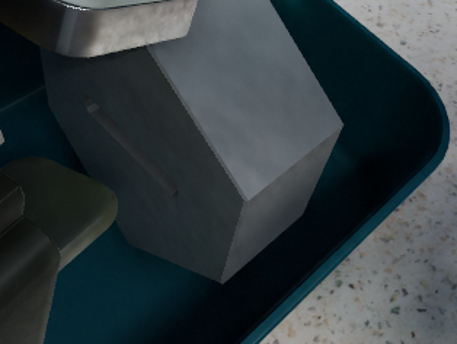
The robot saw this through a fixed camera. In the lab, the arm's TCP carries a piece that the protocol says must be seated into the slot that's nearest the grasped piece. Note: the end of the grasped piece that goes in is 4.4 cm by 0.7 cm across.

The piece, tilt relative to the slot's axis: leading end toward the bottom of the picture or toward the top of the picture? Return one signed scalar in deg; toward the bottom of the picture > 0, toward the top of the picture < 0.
-5

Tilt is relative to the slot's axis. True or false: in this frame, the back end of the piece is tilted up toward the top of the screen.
False

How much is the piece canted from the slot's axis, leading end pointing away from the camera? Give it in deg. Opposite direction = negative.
9

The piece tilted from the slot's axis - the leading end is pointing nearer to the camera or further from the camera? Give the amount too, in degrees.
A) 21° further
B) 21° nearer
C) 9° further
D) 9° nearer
C

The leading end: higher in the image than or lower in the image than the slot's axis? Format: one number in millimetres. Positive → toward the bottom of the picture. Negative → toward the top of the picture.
-0.3

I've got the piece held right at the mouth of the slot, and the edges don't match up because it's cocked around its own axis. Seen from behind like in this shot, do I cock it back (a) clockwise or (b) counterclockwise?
a

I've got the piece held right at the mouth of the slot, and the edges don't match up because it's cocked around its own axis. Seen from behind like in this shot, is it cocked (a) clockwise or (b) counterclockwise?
b
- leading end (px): (79, 176)
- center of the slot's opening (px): (129, 145)
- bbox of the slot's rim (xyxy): [84, 94, 178, 197]
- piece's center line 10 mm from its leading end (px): (53, 196)
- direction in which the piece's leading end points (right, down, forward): [0.55, -0.54, 0.64]
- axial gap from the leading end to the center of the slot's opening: 18.7 mm
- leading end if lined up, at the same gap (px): (79, 177)
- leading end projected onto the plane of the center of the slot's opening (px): (128, 144)
